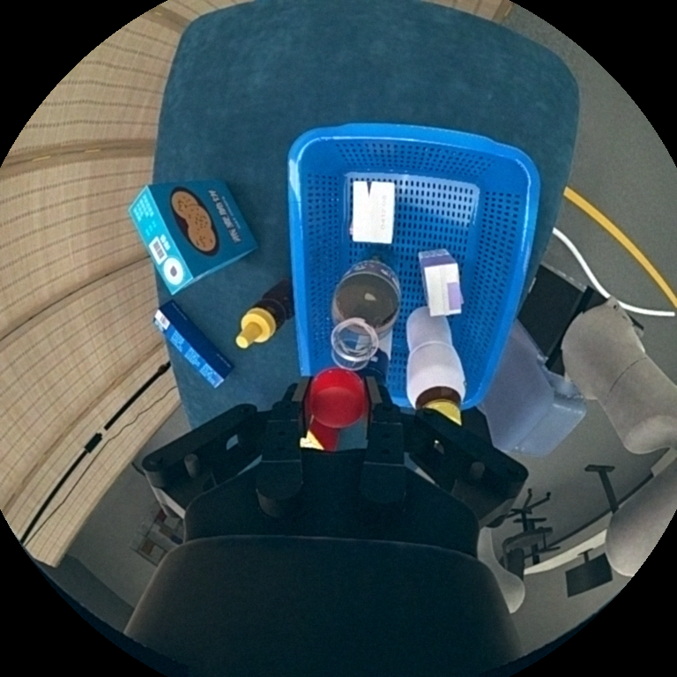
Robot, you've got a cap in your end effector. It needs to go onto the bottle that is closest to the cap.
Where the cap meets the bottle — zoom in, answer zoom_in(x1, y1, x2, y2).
zoom_in(270, 290, 410, 430)
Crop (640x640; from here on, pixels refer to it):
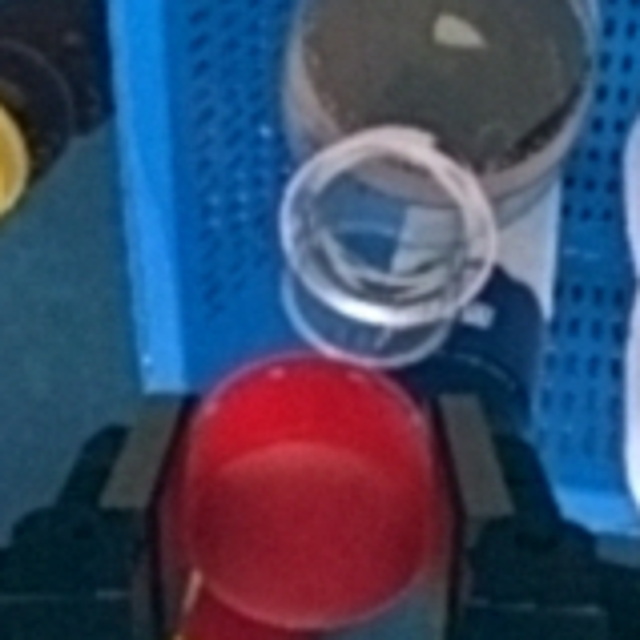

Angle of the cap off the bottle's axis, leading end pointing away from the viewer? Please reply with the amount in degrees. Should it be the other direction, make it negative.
12

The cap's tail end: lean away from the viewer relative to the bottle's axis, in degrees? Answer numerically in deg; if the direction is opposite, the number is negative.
-12

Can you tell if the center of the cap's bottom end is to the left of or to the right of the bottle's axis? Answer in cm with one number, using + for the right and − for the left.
-0.07

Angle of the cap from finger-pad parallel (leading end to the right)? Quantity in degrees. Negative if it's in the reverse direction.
-1

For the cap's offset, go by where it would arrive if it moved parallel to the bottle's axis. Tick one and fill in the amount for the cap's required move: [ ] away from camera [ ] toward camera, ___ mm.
Toward camera, 8.1 mm

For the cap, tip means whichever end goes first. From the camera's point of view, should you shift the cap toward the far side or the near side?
The near side

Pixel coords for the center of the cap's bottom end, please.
(309, 459)

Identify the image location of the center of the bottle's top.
(367, 297)

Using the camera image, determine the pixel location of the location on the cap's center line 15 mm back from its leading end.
(308, 529)

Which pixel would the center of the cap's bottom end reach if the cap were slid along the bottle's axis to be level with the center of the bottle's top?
(349, 339)

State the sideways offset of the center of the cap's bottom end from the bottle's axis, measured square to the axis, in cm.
0.82 cm
